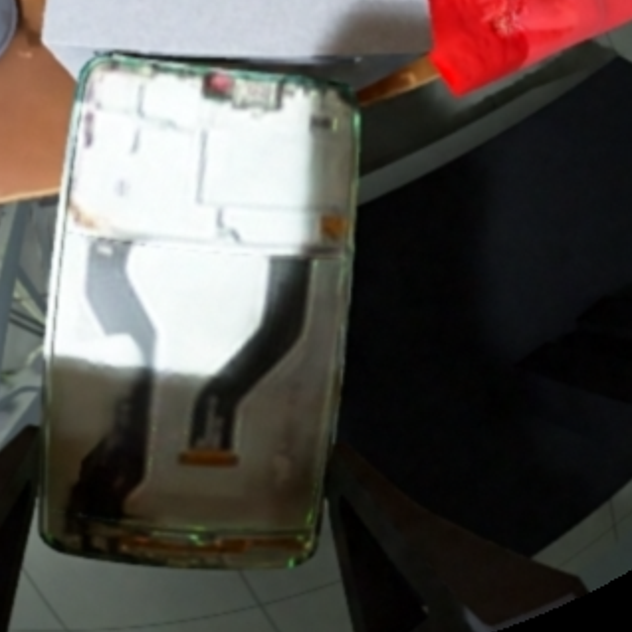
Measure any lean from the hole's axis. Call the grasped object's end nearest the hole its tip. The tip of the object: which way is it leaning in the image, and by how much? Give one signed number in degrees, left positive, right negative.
-5°
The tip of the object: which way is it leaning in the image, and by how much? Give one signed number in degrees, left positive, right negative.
-5°
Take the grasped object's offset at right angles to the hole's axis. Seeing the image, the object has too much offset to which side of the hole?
The left
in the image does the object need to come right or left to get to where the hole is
right
